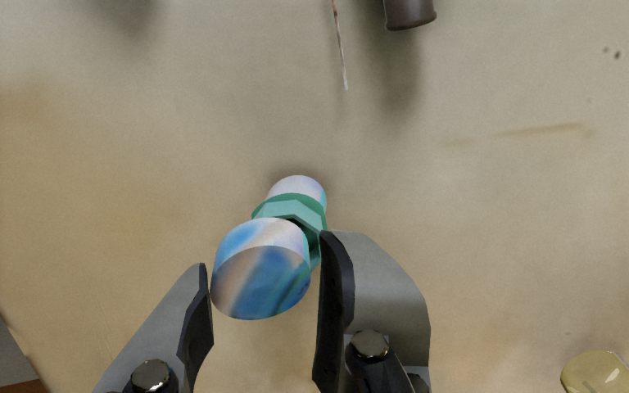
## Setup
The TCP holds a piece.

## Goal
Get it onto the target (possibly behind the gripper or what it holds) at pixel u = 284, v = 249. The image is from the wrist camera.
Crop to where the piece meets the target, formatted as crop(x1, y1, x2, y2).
crop(180, 130, 380, 330)
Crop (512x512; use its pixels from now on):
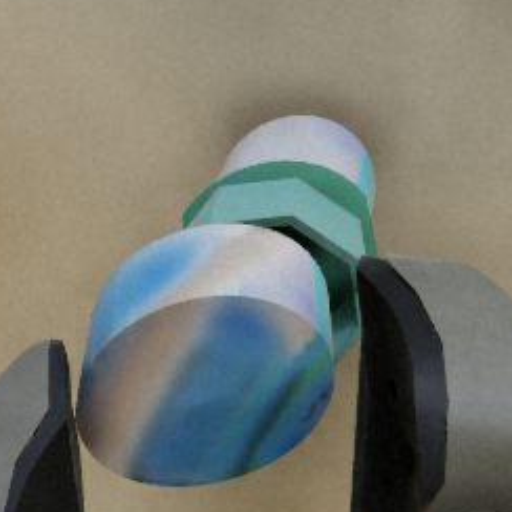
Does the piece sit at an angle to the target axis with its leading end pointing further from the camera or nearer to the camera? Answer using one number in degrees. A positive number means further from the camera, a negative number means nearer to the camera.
-8
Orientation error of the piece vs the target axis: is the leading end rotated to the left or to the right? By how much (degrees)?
10° left
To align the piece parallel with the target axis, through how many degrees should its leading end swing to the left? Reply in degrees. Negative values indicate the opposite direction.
-10
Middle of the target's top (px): (267, 305)
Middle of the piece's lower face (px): (209, 319)
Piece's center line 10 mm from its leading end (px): (210, 375)
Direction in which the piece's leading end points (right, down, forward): [-0.11, -0.58, 0.81]
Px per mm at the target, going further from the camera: 6.4
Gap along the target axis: 4.6 mm
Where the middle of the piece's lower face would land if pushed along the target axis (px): (213, 300)
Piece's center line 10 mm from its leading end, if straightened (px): (198, 364)
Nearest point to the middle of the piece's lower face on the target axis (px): (264, 324)
